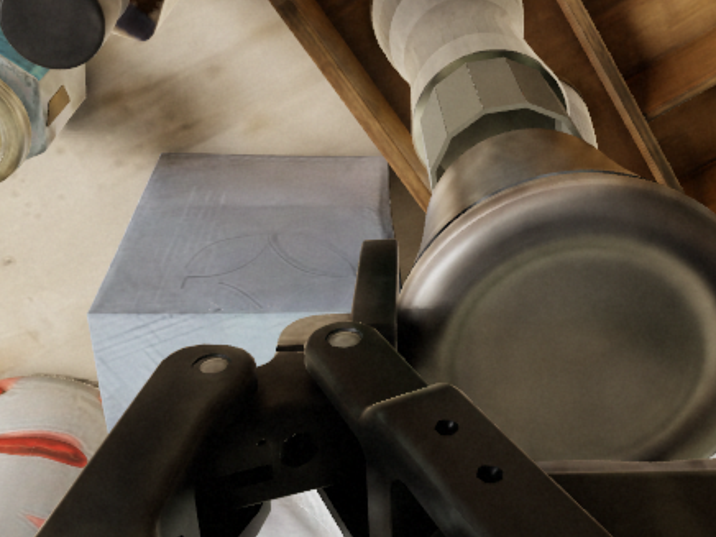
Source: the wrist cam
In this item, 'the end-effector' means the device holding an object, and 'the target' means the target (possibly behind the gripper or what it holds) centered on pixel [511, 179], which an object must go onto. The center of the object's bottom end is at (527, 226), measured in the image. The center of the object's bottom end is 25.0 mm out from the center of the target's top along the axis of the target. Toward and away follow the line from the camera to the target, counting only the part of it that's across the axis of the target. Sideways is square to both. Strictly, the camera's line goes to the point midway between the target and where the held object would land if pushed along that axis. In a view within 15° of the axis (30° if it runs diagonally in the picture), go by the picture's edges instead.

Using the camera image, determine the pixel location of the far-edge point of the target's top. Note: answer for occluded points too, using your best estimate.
(535, 242)

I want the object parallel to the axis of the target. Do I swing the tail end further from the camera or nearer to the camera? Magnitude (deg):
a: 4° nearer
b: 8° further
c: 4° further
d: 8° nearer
b

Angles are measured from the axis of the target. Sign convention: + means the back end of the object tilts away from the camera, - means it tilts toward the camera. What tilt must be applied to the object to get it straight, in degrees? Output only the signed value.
+8

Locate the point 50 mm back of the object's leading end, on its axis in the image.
(569, 330)

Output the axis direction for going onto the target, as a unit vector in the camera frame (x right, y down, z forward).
[-0.05, -0.49, 0.87]

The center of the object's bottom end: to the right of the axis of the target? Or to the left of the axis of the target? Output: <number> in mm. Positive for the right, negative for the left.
-0.4

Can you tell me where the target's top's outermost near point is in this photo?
(484, 109)

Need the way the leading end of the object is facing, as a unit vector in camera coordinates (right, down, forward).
[0.00, -0.37, 0.93]

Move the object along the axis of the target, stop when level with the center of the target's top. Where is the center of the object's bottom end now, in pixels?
(509, 179)
